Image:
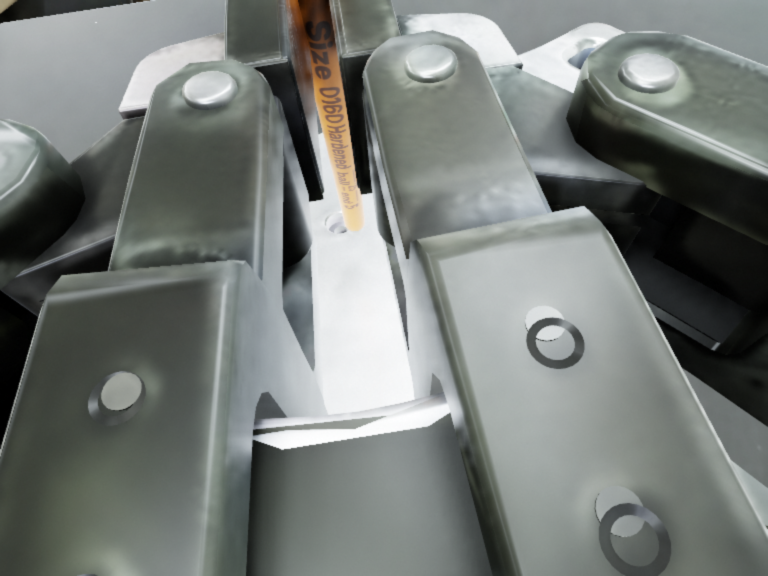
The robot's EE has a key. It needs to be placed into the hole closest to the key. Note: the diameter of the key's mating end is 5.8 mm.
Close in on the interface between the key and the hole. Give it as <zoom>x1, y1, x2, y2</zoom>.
<zoom>280, 150, 460, 330</zoom>
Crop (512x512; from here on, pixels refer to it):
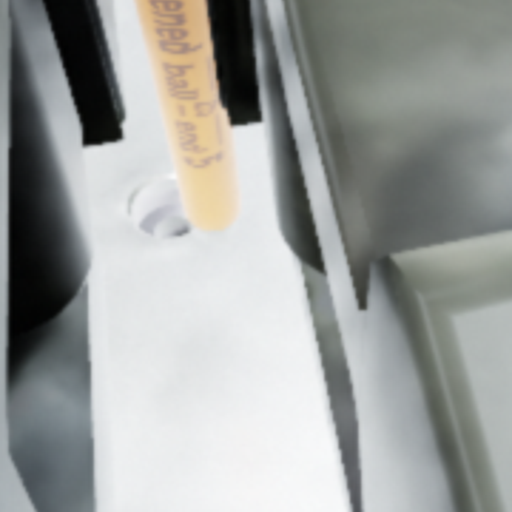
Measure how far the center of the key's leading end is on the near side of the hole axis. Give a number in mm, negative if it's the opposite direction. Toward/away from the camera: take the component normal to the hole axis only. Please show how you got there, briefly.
Leading end at (217, 231), hole at (168, 205)
Gap along the axis ≈ 14.6 mm
Pushed straight in, it lands at (226, 295)
Its miss has a component of 97.9 px to the near side
Scale that way ≈ 5.17 px/mm
Offset = 97.9 / 5.17 = 18.9 mm
Answer: 18.9
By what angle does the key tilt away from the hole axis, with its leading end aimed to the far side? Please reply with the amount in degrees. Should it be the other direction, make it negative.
21
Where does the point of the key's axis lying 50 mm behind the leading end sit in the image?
(189, 77)
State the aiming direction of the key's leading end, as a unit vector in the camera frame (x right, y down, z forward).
[0.00, 0.21, 0.98]
